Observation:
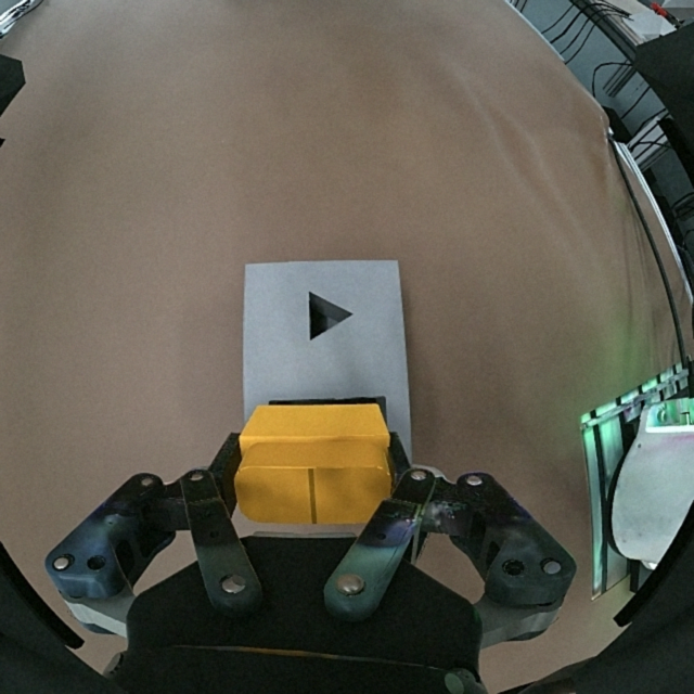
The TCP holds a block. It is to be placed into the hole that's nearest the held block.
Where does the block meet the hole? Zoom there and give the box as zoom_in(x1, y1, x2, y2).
zoom_in(180, 340, 450, 610)
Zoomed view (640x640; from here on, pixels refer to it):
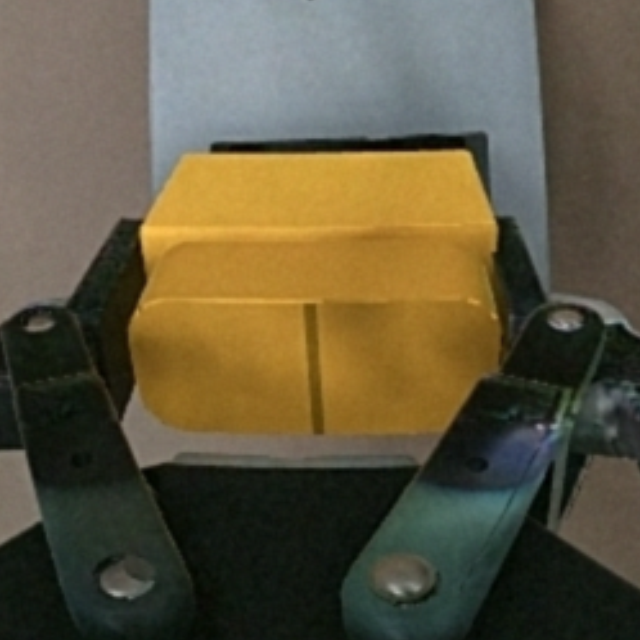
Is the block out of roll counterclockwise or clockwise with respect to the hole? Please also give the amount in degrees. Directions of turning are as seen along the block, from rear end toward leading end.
Clockwise, 1°
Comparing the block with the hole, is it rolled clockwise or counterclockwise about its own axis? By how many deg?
Clockwise, 1°
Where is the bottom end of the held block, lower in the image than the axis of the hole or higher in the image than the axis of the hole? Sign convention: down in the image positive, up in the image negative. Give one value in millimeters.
1.5
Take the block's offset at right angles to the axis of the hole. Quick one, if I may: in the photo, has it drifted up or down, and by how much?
Down, 1.5 mm
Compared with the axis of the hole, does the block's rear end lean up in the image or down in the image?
Down
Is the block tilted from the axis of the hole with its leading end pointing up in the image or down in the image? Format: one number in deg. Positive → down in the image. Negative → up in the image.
-22
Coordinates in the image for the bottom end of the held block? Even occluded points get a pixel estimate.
(327, 219)
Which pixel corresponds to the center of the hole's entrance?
(352, 210)
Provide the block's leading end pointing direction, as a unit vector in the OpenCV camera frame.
[-0.04, -0.20, 0.98]
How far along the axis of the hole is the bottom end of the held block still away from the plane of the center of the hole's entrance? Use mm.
Unclear when looking along the axis: roughly 0 to 16 mm. A look from the side would help.
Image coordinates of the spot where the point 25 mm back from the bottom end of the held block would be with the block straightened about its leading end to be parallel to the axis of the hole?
(326, 229)
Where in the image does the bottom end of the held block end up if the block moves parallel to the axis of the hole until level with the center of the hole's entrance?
(328, 216)
